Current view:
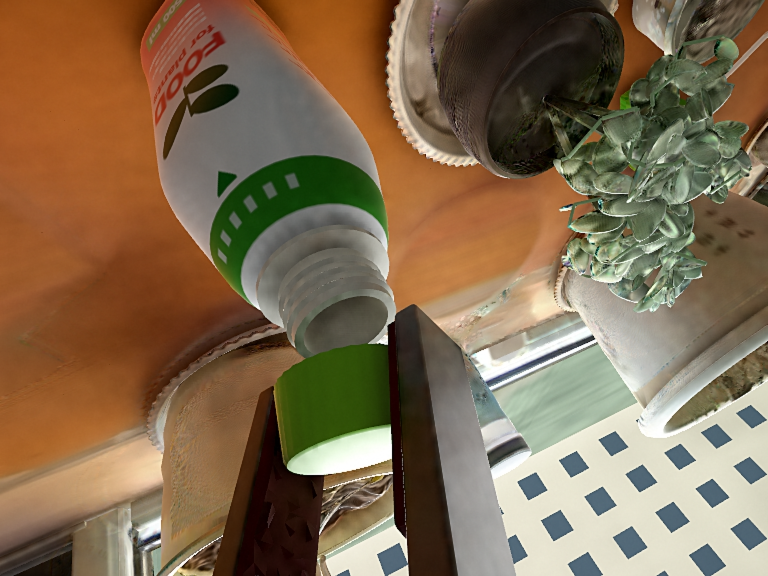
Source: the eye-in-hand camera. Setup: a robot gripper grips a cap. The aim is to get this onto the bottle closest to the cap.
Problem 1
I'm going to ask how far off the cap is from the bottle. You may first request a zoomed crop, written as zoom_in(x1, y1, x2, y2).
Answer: zoom_in(210, 220, 470, 480)
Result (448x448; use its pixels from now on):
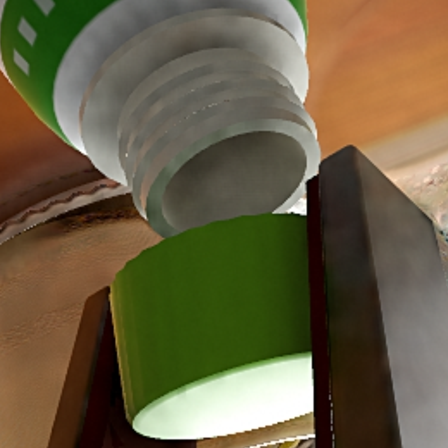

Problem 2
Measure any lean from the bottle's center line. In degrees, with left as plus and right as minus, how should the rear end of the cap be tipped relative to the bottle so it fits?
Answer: -11°

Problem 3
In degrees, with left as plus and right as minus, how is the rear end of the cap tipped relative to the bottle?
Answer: +11°

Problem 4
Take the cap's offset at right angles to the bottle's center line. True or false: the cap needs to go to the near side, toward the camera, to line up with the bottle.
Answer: True

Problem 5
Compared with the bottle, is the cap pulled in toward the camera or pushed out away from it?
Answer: Pushed out

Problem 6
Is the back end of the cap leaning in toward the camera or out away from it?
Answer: away

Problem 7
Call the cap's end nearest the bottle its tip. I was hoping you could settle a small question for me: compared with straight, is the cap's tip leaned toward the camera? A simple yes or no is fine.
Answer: Yes
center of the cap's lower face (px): (234, 272)
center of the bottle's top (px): (236, 186)
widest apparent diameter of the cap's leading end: 247 px
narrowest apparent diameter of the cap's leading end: 96 px
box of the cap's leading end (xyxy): [109, 212, 349, 321]
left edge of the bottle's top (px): (149, 226)
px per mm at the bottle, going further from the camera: 4.3
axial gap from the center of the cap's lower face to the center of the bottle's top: 9.2 mm
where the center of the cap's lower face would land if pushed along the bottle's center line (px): (210, 218)
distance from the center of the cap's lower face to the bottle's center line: 6.6 mm
